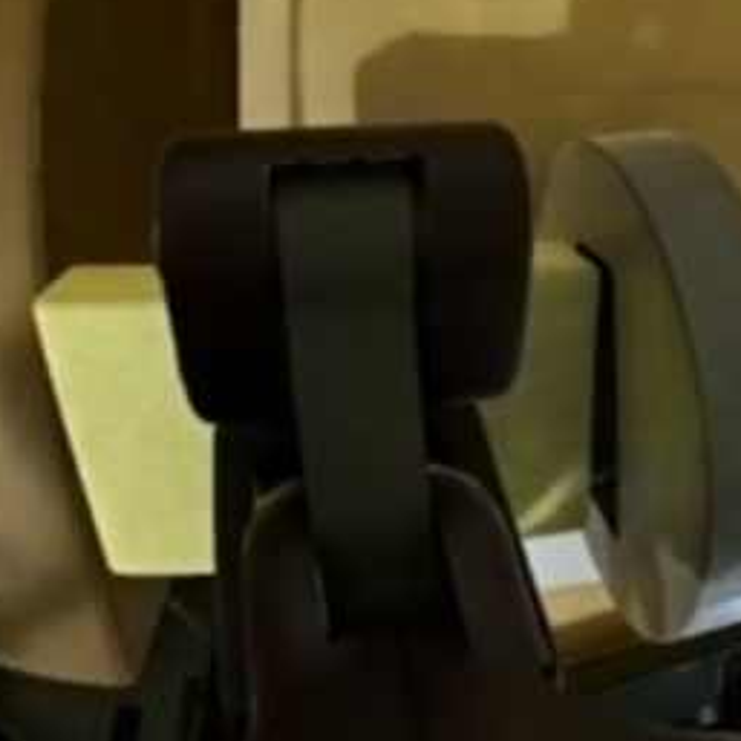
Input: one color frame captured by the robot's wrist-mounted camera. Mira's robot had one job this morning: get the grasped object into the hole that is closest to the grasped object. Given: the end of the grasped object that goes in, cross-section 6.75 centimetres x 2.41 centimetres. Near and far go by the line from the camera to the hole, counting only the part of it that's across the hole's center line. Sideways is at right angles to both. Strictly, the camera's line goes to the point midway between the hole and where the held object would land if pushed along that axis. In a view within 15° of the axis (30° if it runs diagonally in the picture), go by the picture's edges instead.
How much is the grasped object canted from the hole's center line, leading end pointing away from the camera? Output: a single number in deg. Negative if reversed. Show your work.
If it were straight, the grasped object would be seen about 76° from end-on
It's seen about 70° from end-on
Its rear end leans 76 - 70 = 6° toward the camera, so its leading end points away from the camera
=> +6
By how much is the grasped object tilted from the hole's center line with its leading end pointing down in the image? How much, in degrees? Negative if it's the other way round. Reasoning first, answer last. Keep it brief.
Leading end at (580, 389)
50 mm back along its center line: (362, 416)
If it were straight, that would be at (363, 420)
The difference has a component of 3.4 px up in the image
At about 4.47 px/mm, that's 3.4 / 4.47 = 0.8 mm
Its rear end leans asin(0.8 / 50) = 1° that way, so its leading end points down in the image
=> +1
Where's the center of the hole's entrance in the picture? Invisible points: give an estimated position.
(598, 395)
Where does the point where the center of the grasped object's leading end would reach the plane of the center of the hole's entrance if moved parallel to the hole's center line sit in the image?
(600, 385)
